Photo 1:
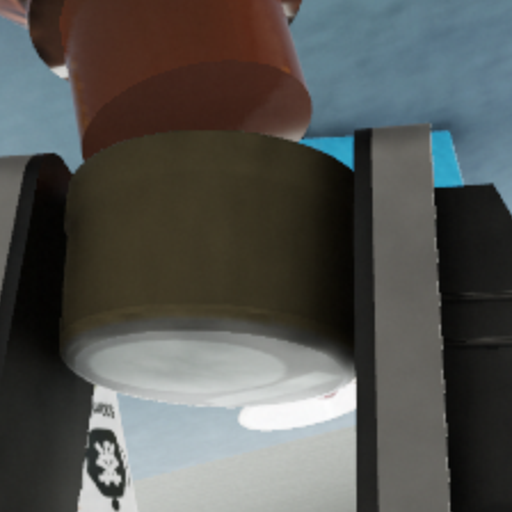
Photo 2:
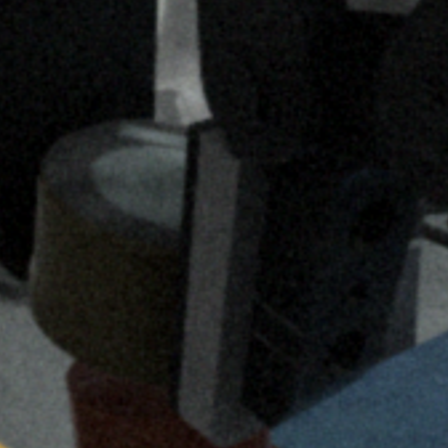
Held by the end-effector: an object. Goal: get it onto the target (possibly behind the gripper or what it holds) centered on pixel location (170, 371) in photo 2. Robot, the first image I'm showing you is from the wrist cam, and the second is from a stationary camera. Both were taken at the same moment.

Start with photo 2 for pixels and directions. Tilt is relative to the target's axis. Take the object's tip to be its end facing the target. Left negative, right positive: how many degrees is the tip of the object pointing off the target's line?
-9.1°

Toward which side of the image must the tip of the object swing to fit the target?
Right

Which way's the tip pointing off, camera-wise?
Away from the camera.
